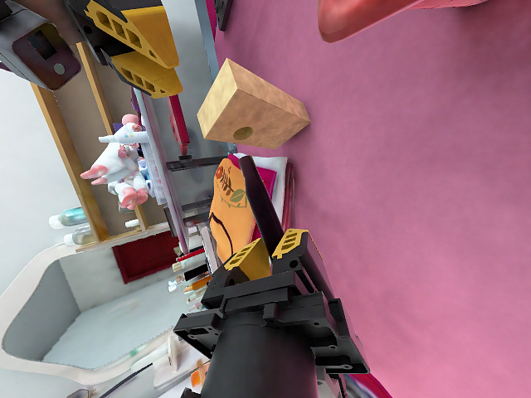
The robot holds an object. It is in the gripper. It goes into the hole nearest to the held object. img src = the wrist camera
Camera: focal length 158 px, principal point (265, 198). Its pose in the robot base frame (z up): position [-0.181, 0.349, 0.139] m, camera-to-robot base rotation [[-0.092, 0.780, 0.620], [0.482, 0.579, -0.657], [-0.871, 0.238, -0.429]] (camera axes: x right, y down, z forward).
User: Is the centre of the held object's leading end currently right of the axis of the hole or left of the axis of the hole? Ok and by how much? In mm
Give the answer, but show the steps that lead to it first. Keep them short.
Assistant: Leading end at (244, 158), hole at (243, 133)
Gap along the axis ≈ 25.3 mm
Pushed straight in, it lands at (238, 139)
Its miss has a component of 6.4 px left
Scale that way ≈ 0.87 px/mm
Offset = 6.4 / 0.87 = 7.4 mm
Final answer: left, 7.4 mm

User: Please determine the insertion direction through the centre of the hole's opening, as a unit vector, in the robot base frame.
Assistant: [-0.62, -0.79, 0.00]

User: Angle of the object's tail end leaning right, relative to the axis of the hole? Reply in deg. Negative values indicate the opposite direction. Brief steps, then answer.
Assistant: Leading end at (244, 158)
50 mm back along its center line: (259, 199)
If it were straight, that would be at (258, 199)
The difference has a component of 0.6 px right
At about 0.91 px/mm, that's 0.6 / 0.91 = 0.7 mm
Its tail end leans asin(0.7 / 50) = 1° that way, so its leading end points left
Final answer: 1

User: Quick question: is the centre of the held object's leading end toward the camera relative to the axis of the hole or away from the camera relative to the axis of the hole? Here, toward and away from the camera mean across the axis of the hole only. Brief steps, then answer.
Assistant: Leading end at (244, 158), hole at (243, 133)
Gap along the axis ≈ 25.3 mm
Pushed straight in, it lands at (238, 139)
Its miss has a component of 3.5 px away from the camera
Scale that way ≈ 0.49 px/mm
Offset = 3.5 / 0.49 = 7.1 mm
Final answer: away

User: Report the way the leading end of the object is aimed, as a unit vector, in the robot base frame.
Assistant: [-0.61, -0.79, 0.01]

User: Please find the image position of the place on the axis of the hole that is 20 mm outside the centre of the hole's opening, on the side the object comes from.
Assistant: (248, 149)

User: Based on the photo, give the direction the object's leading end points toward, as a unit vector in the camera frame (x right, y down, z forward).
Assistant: [-0.34, -0.93, 0.13]

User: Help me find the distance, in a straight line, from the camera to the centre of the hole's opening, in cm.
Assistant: 19.3 cm

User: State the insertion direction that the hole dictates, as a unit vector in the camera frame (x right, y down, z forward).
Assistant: [-0.32, -0.94, 0.14]

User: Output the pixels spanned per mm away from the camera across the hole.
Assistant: 0.5

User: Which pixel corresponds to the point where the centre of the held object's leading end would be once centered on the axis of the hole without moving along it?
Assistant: (250, 154)
